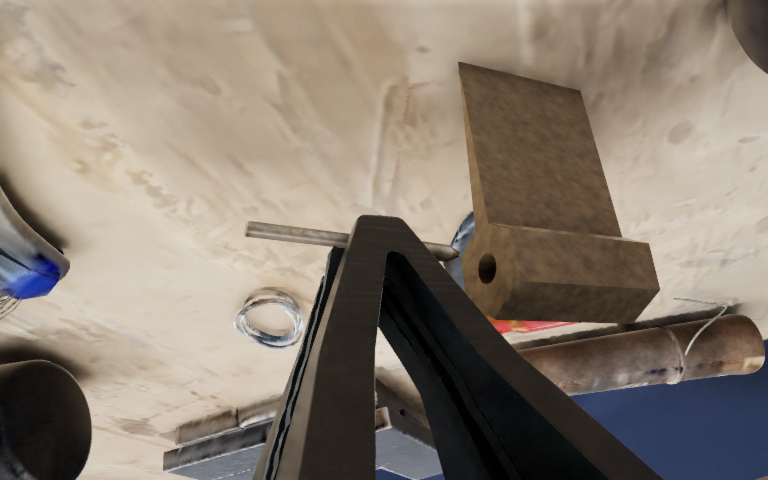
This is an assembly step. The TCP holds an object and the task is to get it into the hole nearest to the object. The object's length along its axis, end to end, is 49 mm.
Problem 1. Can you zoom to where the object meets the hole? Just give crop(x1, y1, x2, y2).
crop(420, 200, 540, 320)
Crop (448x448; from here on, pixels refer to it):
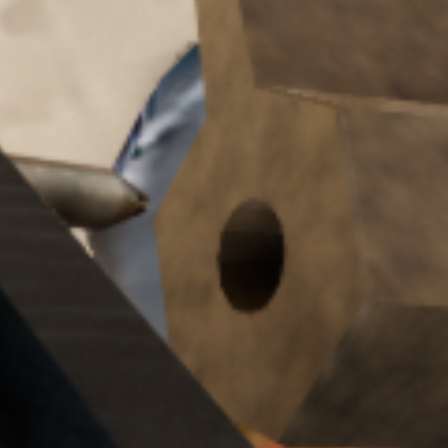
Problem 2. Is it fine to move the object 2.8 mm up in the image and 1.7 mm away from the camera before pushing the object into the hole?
Not yet. That move goes the wrong way. Swing the object's rear end 2 degrees down in the image, pivoting on its leading end. Shift the object 2.8 mm down in the image and 1.7 mm away from the camera. Then slide it straight in.
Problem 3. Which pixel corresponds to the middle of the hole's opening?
[250, 256]
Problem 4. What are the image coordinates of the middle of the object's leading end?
[143, 204]
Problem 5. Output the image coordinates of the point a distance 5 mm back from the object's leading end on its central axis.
[73, 195]
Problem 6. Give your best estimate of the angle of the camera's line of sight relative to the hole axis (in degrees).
56 degrees
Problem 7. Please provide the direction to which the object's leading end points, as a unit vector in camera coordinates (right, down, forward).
[0.91, 0.12, 0.40]
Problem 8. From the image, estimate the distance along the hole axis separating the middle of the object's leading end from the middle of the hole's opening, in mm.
9.2 mm
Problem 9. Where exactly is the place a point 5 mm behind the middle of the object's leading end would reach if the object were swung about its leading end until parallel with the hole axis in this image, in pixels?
[73, 198]
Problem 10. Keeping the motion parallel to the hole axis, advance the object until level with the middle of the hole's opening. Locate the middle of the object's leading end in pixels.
[269, 214]
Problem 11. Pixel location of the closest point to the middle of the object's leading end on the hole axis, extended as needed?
[126, 247]
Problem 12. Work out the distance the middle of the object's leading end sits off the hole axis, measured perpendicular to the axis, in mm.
3.2 mm
